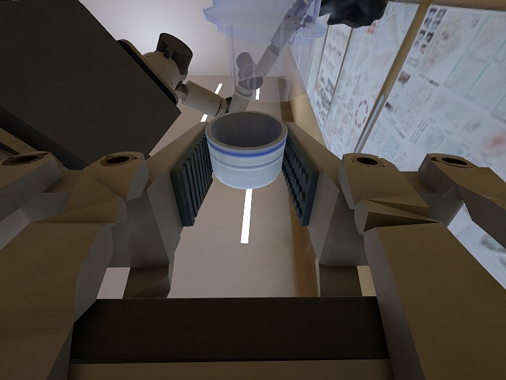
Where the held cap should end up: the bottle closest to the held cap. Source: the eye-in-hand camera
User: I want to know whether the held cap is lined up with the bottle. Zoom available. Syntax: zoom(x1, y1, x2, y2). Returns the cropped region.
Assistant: zoom(110, 40, 330, 260)
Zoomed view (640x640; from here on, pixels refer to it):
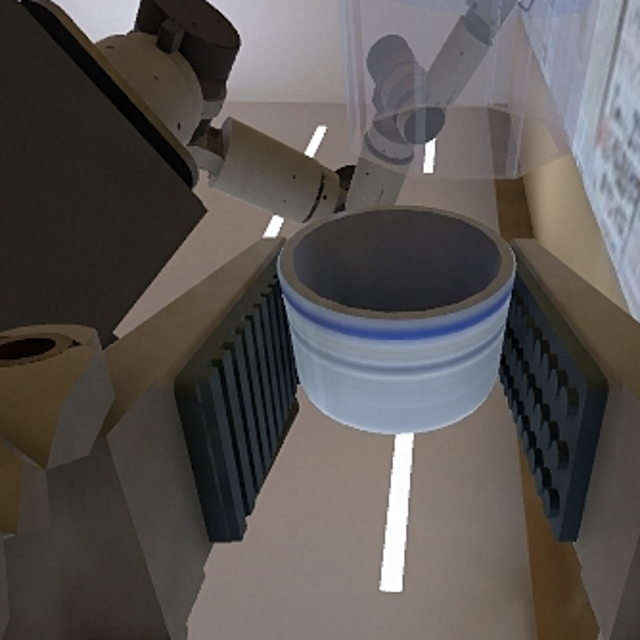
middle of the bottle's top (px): (459, 136)
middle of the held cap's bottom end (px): (397, 254)
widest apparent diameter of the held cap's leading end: 239 px
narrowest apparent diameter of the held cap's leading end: 118 px
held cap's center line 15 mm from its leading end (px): (398, 340)
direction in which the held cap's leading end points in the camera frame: [0.01, -0.70, -0.71]
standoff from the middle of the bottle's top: 14.8 mm
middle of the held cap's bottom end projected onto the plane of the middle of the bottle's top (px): (394, 142)

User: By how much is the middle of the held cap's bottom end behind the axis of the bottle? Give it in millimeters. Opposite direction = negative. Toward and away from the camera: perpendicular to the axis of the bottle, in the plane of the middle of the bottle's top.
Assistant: -2.2

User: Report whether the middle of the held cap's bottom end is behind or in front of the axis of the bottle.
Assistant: in front

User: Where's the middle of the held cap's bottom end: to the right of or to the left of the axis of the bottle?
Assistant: left

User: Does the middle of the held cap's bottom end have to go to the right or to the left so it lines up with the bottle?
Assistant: right
